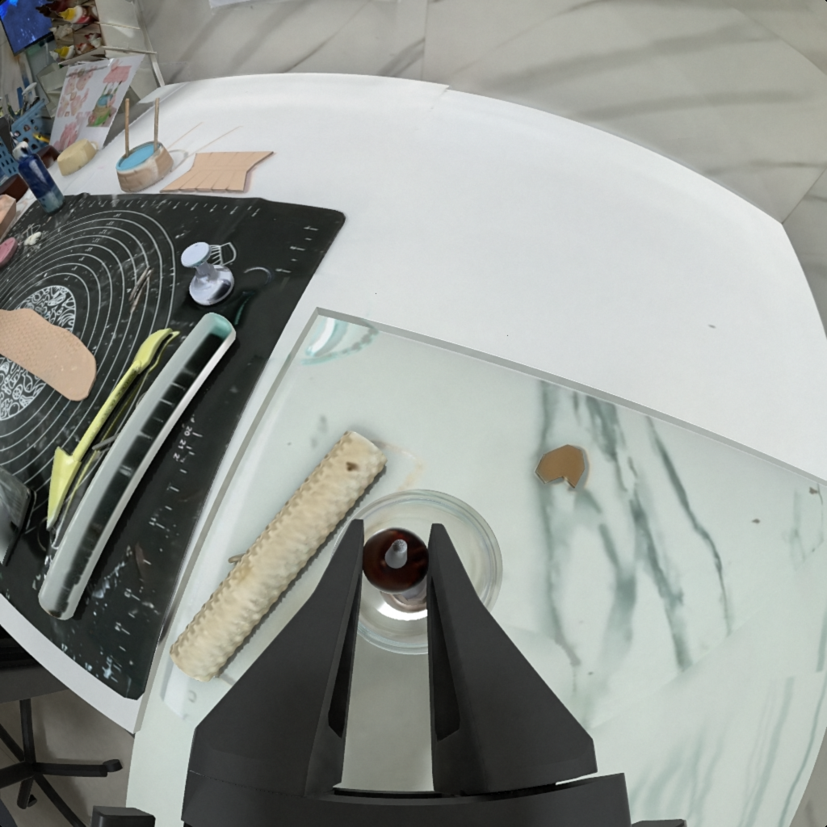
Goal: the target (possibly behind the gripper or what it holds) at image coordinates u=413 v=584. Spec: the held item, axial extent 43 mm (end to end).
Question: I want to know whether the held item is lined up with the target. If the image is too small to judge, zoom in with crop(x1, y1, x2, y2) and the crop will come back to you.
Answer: crop(340, 510, 480, 650)
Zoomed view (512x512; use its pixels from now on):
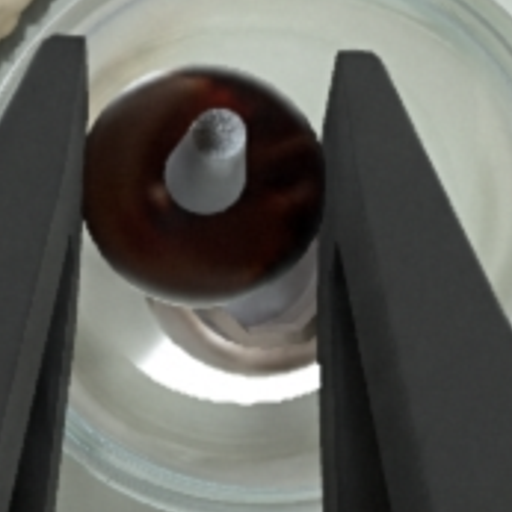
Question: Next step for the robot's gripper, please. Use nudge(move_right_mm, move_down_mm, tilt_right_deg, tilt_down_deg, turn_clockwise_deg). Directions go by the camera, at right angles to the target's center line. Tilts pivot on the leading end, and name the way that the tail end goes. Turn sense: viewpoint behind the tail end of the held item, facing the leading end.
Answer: nudge(7.4, 7.3, -1, 5, 0)
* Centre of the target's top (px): (271, 273)
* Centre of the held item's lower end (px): (197, 198)
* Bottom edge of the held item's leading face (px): (196, 308)
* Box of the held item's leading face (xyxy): [84, 91, 309, 307]
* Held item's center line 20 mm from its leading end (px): (205, 173)
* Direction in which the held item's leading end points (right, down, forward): [-0.08, 0.46, 0.89]
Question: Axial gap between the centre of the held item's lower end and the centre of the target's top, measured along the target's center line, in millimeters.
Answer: Hard to tell from nearly end-on: probably 9 to 24 mm. A side view would help.
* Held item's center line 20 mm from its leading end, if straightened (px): (199, 194)
